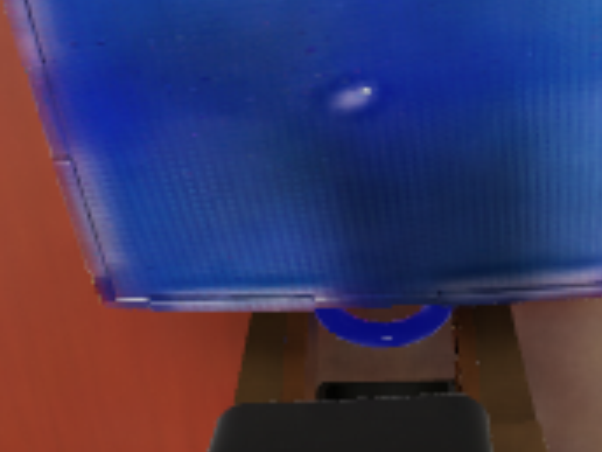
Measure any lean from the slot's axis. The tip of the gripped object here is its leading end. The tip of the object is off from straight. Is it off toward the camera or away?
toward
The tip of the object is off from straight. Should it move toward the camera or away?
away
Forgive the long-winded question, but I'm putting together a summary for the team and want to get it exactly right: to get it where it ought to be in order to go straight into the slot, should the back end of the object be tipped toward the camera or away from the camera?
Toward
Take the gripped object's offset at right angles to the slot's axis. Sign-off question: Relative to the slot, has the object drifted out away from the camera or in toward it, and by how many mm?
Out away from the camera, 1.7 mm
